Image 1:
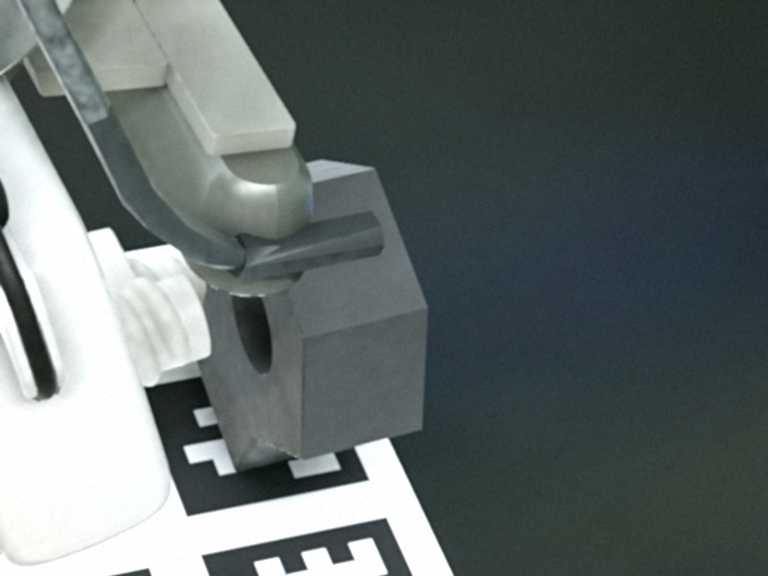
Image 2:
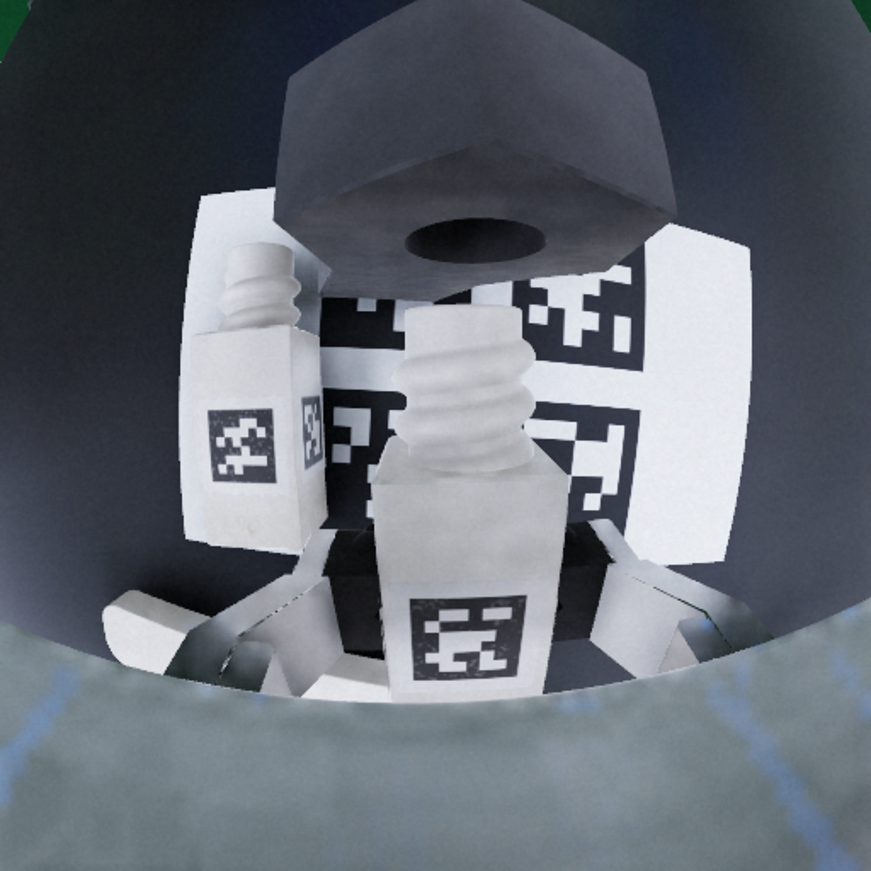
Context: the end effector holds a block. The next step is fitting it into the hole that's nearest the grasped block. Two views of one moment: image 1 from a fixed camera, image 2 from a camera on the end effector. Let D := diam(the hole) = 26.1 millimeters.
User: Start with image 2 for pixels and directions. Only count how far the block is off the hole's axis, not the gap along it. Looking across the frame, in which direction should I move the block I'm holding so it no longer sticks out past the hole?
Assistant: To the right.
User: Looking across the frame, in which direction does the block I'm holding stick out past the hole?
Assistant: To the left.
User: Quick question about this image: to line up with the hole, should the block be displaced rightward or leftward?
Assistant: It should be displaced rightward.
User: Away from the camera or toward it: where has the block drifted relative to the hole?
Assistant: Toward it
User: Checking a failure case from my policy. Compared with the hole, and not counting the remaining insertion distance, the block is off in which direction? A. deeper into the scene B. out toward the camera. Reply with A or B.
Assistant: B
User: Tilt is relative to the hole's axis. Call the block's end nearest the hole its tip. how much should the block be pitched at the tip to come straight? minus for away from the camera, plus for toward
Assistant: -6°
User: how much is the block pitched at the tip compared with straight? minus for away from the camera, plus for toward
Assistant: +6°
